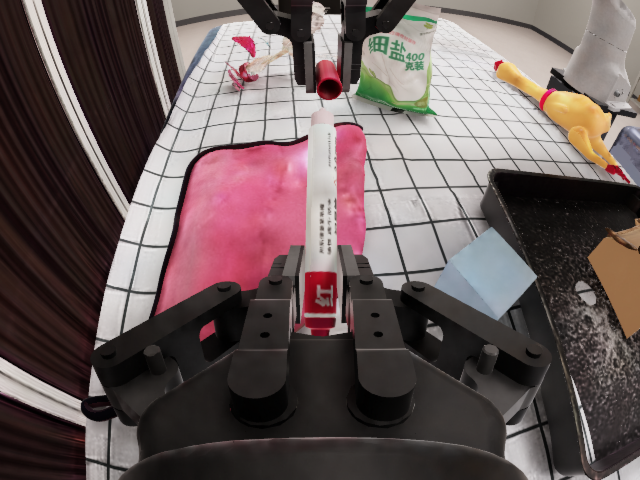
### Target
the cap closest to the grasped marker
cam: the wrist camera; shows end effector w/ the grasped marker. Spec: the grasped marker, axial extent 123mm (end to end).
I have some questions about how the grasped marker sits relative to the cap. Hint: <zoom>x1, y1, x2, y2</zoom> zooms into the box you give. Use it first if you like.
<zoom>260, 30, 410, 180</zoom>
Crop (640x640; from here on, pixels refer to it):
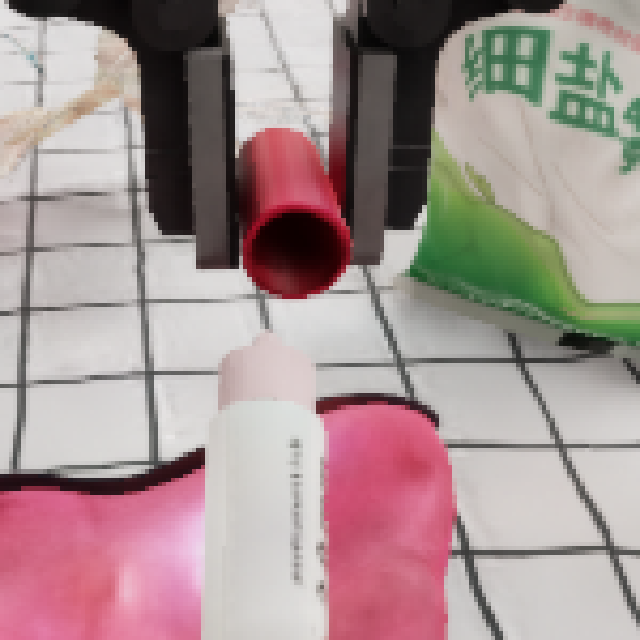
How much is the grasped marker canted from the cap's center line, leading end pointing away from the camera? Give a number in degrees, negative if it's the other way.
-24
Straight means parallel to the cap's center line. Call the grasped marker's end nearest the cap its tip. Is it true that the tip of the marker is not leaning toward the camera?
No
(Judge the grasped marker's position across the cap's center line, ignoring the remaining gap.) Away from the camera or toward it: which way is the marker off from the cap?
toward
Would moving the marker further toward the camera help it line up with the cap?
No
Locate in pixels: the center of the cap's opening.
(296, 253)
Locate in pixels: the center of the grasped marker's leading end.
(266, 332)
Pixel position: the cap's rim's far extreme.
(303, 293)
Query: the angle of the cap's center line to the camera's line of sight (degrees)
27 deg
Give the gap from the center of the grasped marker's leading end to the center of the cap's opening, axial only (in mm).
25.1 mm
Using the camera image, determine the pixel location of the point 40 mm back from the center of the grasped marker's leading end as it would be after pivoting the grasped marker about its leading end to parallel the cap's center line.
(291, 508)
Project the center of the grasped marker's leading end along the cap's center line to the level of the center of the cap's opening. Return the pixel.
(254, 252)
